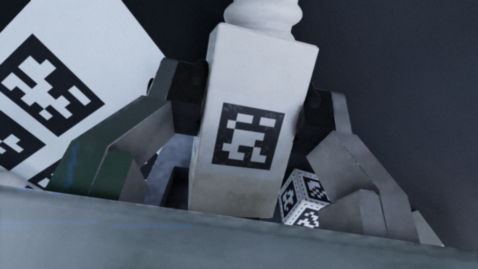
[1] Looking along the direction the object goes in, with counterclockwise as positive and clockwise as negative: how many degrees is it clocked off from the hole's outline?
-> 9°

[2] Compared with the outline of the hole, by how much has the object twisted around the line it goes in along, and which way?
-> Anticlockwise, 9°.

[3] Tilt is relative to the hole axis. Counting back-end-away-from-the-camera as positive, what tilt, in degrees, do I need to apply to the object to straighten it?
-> -18 degrees

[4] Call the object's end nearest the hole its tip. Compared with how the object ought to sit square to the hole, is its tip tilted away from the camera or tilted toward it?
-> Toward it

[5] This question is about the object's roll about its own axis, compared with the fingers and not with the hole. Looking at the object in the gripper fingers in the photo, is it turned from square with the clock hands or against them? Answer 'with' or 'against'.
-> against

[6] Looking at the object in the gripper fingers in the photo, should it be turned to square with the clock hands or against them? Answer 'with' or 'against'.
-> with

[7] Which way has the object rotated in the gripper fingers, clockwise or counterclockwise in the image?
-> Counterclockwise

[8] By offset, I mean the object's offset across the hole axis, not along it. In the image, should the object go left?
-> Yes

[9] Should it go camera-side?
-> No.
